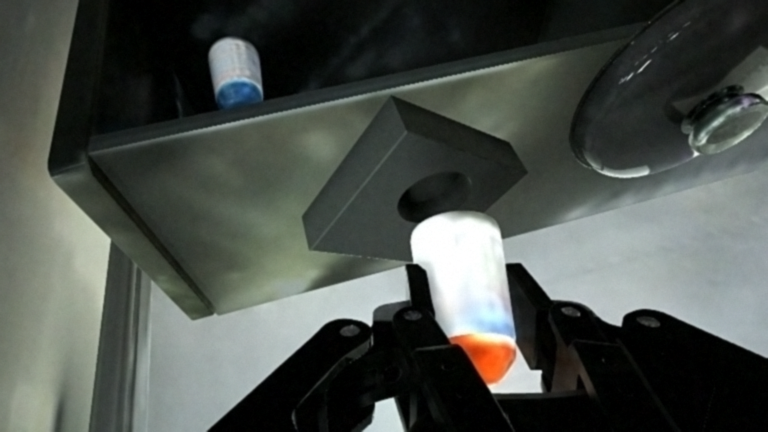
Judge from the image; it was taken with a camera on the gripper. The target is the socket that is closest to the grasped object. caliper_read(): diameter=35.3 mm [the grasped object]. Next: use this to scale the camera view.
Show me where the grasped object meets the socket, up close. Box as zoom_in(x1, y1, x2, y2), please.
zoom_in(280, 22, 690, 432)
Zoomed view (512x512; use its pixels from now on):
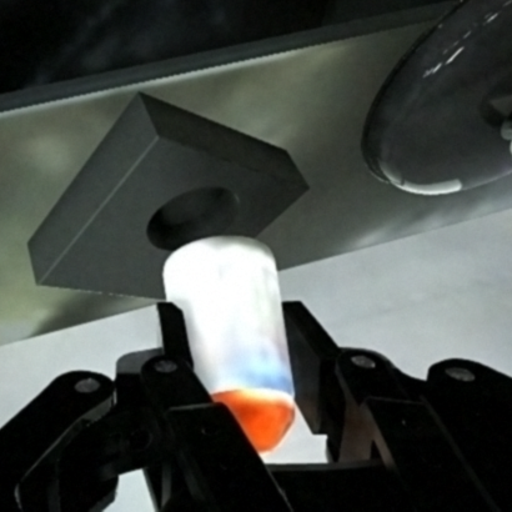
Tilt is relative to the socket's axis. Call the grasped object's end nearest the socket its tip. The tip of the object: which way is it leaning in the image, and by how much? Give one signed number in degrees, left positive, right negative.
-13°
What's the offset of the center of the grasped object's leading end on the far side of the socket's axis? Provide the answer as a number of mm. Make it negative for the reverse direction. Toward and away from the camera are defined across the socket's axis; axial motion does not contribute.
-15
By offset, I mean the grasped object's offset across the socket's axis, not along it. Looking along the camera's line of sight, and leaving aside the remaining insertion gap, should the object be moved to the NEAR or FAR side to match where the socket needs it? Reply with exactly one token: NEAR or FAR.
FAR
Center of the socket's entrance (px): x=193, y=220
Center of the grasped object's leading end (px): x=217, y=264
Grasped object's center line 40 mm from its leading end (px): x=235, y=387
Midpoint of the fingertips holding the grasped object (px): x=224, y=330
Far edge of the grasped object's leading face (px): x=227, y=288
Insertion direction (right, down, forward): [-0.27, -0.78, 0.56]
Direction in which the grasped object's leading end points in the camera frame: [-0.04, -0.84, 0.55]
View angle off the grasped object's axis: 60°
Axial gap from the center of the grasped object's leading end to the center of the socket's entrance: 29 mm
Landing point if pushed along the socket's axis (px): x=187, y=197
